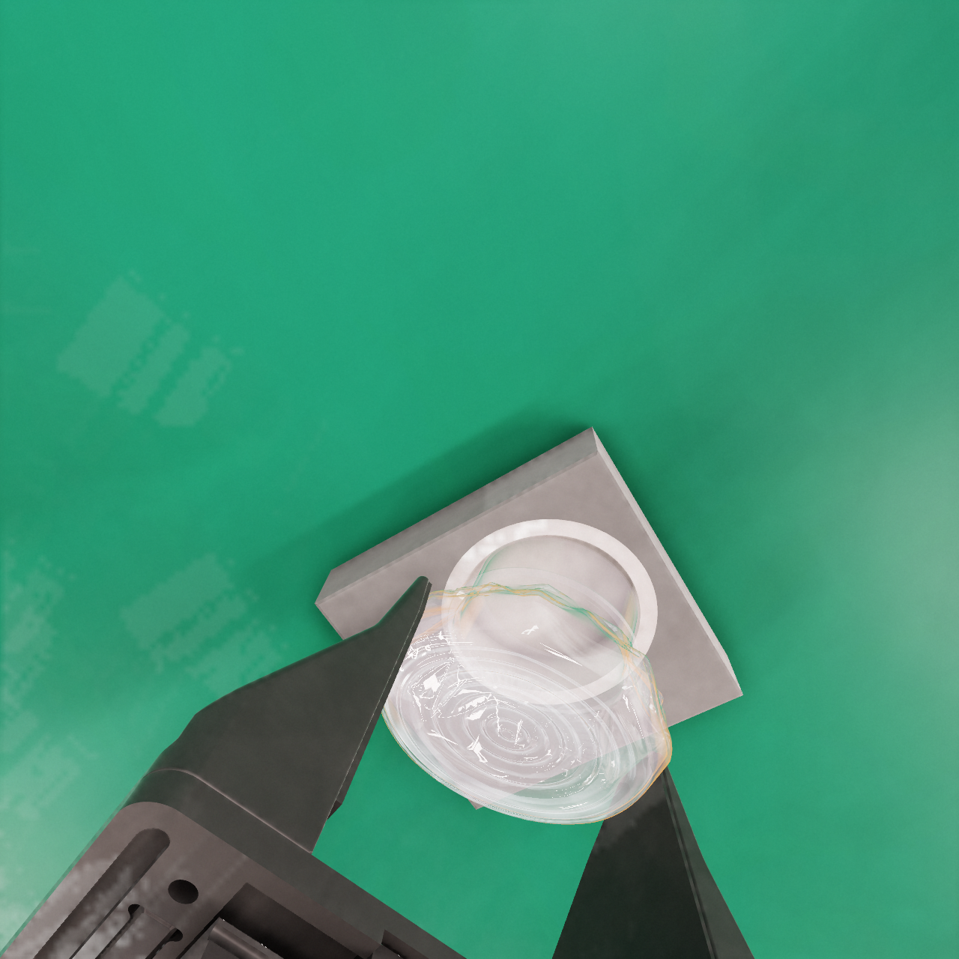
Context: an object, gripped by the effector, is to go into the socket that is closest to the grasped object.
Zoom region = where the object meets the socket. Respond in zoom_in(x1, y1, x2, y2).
zoom_in(280, 320, 810, 850)
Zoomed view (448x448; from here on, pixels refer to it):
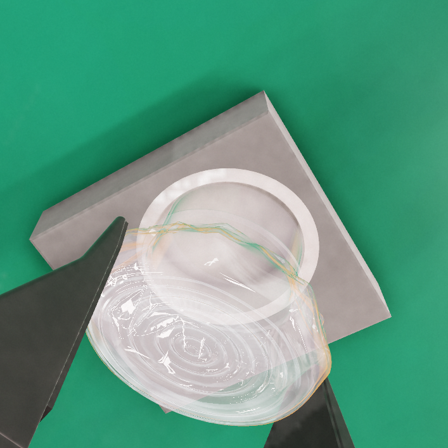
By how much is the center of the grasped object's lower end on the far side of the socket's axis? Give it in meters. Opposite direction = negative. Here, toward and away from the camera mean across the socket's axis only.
-0.0104
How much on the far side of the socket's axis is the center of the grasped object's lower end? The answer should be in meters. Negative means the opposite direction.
-0.0104
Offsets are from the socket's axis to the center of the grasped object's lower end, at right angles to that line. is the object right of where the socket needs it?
yes
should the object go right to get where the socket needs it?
no
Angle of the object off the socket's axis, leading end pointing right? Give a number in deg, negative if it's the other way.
+16
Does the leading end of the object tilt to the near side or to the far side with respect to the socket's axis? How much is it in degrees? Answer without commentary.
Near side, 12°
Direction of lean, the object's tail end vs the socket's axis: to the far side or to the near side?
Far side
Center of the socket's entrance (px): [226, 250]
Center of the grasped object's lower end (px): [233, 237]
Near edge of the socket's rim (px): [223, 181]
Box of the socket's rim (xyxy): [150, 181, 304, 313]
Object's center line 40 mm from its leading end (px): [194, 345]
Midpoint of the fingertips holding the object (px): [213, 311]
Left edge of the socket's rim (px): [150, 253]
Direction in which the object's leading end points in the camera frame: [0.32, -0.56, 0.77]
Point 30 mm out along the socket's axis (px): [229, 309]
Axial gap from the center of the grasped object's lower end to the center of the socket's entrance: 0.0095 m
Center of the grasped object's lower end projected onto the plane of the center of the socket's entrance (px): [232, 221]
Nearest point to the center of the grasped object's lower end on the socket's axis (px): [227, 267]
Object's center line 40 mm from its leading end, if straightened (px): [238, 324]
